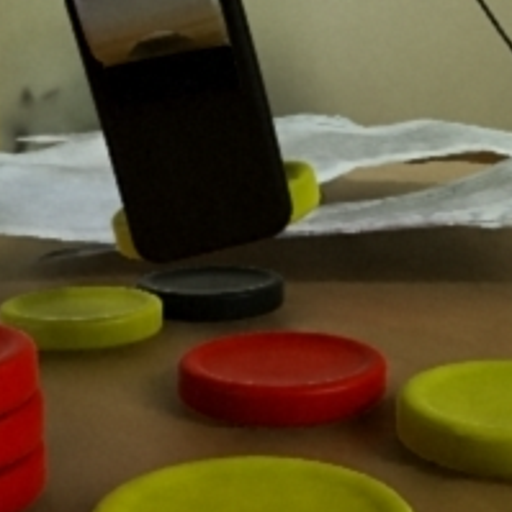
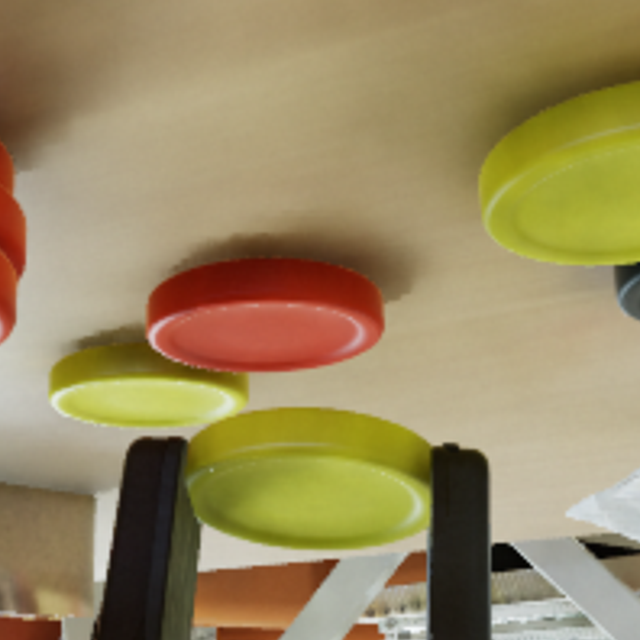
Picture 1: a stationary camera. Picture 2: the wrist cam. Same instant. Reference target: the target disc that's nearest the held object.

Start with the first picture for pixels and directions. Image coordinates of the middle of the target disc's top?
x=282, y=356
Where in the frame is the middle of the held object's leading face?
x=219, y=225
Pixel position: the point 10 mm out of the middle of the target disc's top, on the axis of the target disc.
x=282, y=290
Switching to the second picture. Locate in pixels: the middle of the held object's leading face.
x=313, y=463
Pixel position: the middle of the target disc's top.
x=266, y=340
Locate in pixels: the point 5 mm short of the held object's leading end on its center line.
x=311, y=502
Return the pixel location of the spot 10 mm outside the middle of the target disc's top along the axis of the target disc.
x=268, y=412
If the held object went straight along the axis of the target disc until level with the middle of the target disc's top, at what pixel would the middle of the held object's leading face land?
x=307, y=316
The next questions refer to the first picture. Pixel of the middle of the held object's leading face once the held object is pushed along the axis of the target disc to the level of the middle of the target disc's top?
x=222, y=347
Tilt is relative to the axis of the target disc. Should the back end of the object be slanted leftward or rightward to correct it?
It should be slanted rightward.
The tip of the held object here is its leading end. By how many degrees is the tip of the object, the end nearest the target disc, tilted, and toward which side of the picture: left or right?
12° to the right
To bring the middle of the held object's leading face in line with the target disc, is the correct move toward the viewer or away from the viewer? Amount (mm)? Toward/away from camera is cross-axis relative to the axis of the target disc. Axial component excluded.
Toward, 5 mm
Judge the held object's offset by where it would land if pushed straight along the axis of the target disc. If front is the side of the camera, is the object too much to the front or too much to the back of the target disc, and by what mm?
Too much to the back, 5 mm.
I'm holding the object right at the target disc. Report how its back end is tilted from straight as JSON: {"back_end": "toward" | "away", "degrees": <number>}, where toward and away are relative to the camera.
{"back_end": "toward", "degrees": 5}
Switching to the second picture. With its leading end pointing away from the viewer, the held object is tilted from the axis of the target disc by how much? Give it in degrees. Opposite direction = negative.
12
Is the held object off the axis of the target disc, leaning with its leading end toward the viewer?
No
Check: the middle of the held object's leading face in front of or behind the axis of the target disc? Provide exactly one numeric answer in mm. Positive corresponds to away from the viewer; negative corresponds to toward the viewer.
-9
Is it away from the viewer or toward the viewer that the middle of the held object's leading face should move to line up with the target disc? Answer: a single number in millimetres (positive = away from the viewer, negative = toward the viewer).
9
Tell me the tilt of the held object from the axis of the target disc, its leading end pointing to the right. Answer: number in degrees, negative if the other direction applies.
5
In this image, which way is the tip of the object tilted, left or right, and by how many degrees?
Right, 5 degrees
